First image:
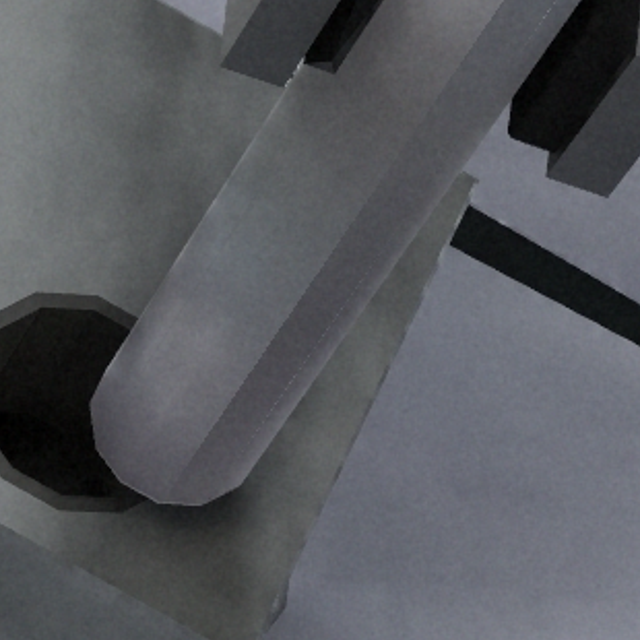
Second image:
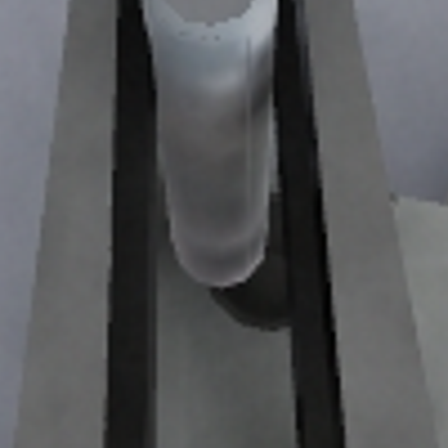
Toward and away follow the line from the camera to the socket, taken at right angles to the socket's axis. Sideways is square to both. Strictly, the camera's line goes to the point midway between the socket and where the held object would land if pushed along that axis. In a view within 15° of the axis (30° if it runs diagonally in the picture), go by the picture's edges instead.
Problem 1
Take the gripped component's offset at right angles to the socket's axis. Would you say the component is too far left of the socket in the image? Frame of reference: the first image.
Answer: No
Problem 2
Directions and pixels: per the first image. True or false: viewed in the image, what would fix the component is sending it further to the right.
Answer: False
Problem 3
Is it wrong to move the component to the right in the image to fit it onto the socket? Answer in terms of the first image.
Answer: Yes
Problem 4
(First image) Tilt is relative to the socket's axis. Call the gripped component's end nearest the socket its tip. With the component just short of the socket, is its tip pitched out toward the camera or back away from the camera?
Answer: Out toward the camera
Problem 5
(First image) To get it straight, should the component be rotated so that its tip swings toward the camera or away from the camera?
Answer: Away from the camera
